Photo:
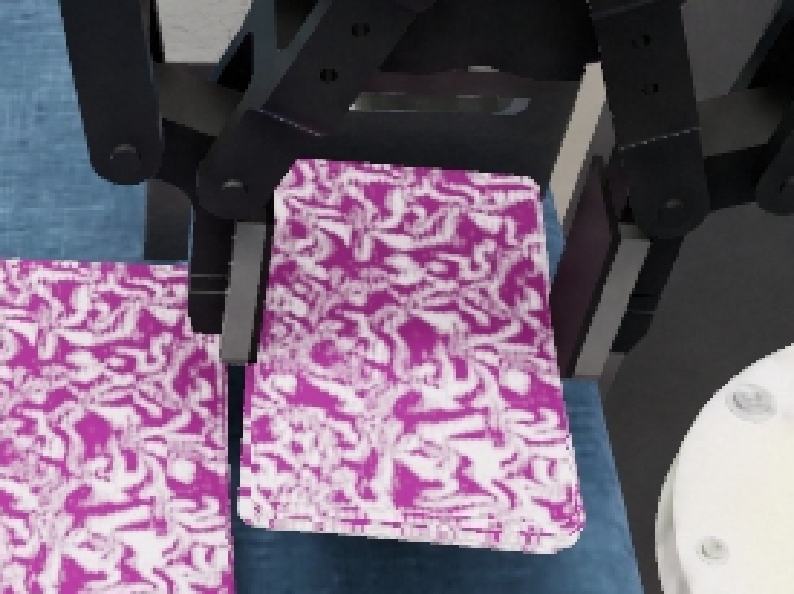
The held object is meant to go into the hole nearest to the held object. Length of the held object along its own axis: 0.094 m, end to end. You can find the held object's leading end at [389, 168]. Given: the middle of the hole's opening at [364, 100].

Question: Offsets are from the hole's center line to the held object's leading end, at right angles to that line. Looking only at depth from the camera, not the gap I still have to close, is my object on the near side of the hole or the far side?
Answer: It's on the far side.
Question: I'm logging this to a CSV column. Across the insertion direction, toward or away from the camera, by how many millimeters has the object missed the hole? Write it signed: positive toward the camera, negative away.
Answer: -11.3
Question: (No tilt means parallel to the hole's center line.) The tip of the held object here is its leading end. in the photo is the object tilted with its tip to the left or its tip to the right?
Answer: right
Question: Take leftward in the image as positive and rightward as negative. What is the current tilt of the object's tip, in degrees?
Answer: -2°
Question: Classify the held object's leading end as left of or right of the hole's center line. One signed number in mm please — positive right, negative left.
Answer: 3.3
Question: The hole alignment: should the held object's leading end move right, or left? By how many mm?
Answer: 3.3 mm left
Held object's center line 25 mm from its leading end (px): [396, 257]
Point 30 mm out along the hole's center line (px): [376, 204]
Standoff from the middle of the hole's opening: 9.0 mm
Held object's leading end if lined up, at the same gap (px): [367, 130]
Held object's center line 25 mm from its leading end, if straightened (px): [400, 256]
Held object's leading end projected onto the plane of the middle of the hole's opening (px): [385, 139]
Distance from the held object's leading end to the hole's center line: 11.8 mm
